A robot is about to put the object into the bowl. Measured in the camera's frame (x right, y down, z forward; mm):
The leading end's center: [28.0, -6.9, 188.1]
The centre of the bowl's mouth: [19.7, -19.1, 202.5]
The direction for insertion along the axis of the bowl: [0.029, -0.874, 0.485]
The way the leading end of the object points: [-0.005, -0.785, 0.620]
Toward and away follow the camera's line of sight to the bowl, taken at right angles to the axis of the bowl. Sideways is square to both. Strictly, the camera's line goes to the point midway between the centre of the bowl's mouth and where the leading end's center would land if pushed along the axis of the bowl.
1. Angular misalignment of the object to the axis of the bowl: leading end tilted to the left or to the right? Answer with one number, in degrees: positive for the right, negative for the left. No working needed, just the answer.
-3.1
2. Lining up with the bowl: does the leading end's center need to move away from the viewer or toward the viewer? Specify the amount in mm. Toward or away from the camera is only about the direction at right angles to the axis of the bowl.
away, 6 mm
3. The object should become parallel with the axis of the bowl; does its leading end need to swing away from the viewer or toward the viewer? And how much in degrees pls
toward, 9.0°
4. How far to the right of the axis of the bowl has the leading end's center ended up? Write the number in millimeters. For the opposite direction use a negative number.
+10
